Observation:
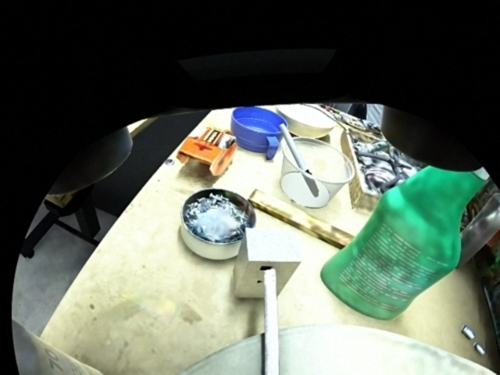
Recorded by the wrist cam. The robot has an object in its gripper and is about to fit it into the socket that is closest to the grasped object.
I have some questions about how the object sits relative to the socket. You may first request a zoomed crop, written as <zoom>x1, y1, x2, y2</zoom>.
<zoom>210, 230, 310, 330</zoom>
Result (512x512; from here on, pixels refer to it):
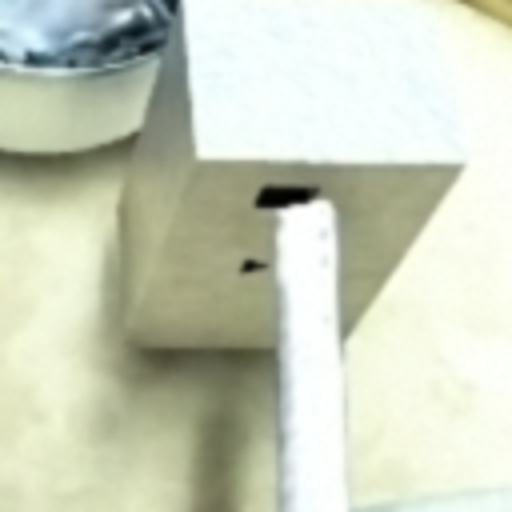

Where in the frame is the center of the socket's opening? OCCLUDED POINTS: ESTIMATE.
(286, 197)

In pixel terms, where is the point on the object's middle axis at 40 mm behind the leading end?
(313, 449)

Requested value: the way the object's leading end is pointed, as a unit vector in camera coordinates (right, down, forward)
[0.02, -0.67, 0.74]

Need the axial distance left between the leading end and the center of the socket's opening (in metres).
0.007 m

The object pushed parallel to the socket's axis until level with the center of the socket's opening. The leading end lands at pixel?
(302, 173)

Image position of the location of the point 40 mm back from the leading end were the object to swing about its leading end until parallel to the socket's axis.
(341, 447)

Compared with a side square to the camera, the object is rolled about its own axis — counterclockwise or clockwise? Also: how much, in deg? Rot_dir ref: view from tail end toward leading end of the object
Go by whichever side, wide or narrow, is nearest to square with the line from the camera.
Hard to tell from this view: somewhere between 1 degree clockwise and 33 degrees counterclockwise. A closer look or another angle would help.

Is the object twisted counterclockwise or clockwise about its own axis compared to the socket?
counterclockwise

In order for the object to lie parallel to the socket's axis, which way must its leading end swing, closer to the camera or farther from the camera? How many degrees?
closer, 1 degree

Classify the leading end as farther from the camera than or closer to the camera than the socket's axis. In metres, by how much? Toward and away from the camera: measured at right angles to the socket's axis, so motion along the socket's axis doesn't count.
closer, 0.007 m

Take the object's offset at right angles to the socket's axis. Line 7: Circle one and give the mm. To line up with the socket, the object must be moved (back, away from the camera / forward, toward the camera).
Back, away from the camera, 7 mm

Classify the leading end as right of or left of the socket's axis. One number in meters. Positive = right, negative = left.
0.003

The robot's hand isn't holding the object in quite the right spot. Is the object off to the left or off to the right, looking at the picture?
It's off to the right.

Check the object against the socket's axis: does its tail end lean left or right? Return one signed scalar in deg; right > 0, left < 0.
-6

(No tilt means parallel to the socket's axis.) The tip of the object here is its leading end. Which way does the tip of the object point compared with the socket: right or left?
Right
